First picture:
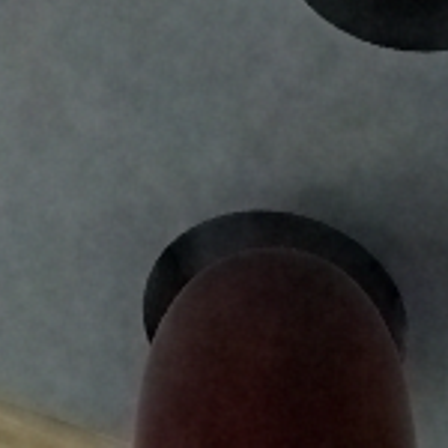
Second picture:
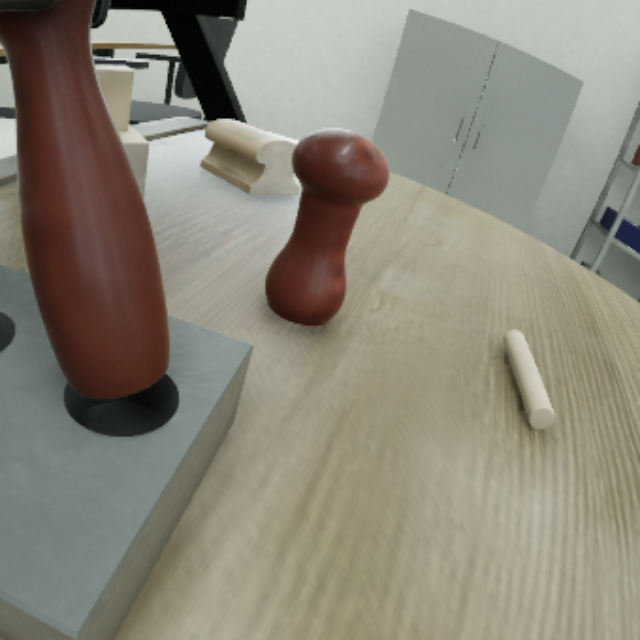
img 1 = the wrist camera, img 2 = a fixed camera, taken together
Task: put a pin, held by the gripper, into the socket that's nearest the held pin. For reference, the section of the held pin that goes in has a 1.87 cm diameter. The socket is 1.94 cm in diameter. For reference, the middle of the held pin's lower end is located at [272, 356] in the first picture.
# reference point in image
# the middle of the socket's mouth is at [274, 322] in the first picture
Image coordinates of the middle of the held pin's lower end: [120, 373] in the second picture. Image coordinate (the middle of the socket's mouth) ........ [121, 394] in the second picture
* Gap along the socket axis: 4.1 mm
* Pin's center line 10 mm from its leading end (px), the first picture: [274, 420]
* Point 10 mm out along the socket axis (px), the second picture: [123, 346]
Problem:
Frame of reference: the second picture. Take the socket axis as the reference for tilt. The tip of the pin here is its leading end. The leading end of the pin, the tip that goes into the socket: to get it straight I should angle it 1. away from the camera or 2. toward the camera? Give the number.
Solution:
1
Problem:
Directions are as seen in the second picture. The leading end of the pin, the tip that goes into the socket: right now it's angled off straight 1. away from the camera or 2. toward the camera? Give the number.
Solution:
2
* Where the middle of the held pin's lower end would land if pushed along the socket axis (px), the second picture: [119, 392]
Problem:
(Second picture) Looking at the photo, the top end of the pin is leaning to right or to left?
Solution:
left
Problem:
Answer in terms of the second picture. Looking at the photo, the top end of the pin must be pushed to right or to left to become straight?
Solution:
right
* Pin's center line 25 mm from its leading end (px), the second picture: [84, 223]
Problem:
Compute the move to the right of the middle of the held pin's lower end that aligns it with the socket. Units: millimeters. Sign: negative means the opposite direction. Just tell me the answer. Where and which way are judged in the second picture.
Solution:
0.4
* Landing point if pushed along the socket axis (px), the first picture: [279, 317]
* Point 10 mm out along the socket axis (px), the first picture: [256, 420]
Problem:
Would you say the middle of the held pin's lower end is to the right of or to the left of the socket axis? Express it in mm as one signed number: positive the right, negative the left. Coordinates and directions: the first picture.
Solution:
0.3
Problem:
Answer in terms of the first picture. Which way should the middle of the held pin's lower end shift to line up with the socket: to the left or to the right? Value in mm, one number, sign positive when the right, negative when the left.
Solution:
-0.3
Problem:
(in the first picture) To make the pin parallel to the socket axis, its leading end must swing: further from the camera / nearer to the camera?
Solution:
Nearer
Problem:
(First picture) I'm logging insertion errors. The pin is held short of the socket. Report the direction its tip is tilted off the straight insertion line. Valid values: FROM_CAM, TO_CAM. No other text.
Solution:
FROM_CAM
